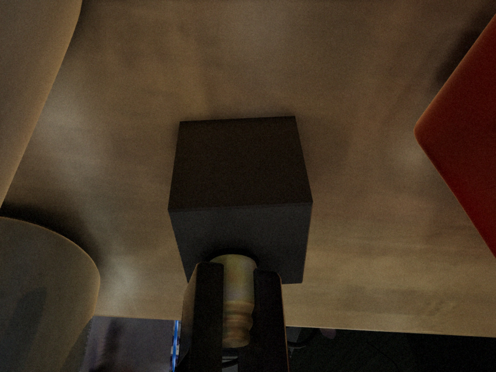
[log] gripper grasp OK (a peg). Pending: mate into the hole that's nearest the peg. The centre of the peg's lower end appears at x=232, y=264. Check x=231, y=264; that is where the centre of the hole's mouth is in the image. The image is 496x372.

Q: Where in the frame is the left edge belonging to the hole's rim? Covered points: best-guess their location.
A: x=203, y=264
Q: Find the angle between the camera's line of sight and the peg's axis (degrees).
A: 65
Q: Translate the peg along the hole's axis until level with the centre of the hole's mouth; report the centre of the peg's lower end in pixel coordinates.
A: x=232, y=254
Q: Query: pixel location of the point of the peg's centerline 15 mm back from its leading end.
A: x=232, y=319
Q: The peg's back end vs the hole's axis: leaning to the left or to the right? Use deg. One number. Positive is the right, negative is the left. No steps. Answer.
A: -1
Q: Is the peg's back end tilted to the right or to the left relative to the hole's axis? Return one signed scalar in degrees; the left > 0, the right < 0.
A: +1
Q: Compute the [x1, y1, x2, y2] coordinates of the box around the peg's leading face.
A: [207, 252, 257, 274]
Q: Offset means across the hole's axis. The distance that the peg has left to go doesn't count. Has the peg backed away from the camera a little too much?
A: No
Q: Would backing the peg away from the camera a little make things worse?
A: No
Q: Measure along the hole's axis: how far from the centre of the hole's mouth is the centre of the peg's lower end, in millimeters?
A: 3.1 mm
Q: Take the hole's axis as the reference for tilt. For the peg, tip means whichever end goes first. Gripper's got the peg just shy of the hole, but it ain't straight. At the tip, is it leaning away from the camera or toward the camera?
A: Toward
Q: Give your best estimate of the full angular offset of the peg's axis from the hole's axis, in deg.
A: 8
